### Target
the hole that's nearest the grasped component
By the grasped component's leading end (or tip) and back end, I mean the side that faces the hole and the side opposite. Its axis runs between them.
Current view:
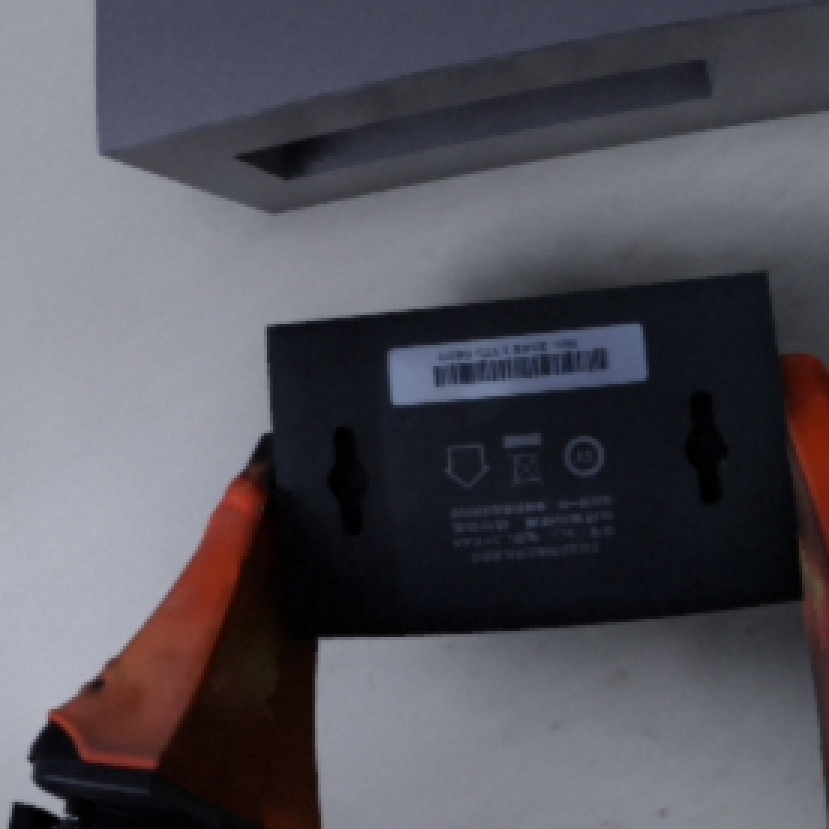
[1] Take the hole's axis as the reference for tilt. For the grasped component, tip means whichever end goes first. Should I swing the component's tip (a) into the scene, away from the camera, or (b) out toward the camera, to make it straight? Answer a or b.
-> b
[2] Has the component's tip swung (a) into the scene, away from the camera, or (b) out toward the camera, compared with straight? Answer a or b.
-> a
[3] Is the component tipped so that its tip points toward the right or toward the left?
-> Its tip points toward the right.
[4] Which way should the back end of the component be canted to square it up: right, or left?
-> It should be canted right.
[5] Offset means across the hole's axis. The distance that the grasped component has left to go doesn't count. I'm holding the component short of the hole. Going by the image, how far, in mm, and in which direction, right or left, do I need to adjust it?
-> 1.5 mm, left
